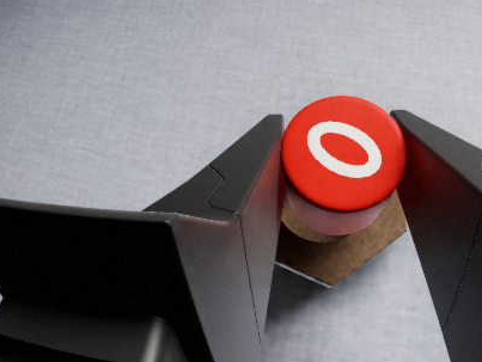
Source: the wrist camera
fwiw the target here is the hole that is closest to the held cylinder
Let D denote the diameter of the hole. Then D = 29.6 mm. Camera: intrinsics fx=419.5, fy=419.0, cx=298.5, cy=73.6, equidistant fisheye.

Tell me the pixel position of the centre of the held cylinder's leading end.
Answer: (337, 187)

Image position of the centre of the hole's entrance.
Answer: (322, 195)

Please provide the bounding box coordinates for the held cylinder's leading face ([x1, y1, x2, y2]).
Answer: [286, 141, 386, 236]

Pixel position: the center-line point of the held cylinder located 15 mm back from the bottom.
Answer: (340, 170)

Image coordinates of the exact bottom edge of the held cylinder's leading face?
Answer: (338, 236)

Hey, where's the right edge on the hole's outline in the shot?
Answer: (370, 193)

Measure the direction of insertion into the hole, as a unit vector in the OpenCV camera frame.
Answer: [0.03, 0.50, 0.86]

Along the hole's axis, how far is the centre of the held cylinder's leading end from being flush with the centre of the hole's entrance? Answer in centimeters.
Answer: Unclear when looking along the axis: about 0.50 to 1.90 cm. A side view would help.

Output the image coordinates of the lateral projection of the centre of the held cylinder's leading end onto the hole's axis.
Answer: (324, 185)

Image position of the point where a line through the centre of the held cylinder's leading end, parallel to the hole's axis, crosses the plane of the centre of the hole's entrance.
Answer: (334, 196)

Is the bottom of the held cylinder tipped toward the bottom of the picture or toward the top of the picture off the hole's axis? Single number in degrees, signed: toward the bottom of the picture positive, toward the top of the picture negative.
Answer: 2

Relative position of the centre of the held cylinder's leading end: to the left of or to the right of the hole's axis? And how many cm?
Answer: 0.37 cm right

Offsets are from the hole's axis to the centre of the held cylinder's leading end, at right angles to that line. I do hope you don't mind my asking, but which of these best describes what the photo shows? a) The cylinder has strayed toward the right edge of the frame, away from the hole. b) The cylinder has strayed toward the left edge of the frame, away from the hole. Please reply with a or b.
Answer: a
